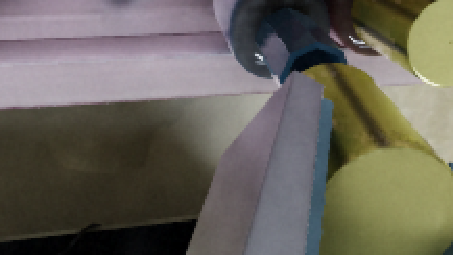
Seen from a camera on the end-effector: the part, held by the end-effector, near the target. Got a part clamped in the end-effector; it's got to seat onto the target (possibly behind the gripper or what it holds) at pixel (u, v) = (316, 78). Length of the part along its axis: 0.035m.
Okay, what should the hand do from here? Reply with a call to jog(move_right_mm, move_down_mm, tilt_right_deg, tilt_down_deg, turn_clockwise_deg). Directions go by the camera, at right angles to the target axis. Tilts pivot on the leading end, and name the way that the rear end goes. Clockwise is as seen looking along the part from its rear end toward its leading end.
jog(3.6, 1.1, 3, 2, 0)
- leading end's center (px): (329, 117)
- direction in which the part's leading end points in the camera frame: [-0.22, -0.24, 0.95]
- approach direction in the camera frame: [-0.28, -0.26, 0.92]
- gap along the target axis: 23.3 mm
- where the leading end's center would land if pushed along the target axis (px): (299, 74)
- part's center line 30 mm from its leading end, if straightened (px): (389, 205)
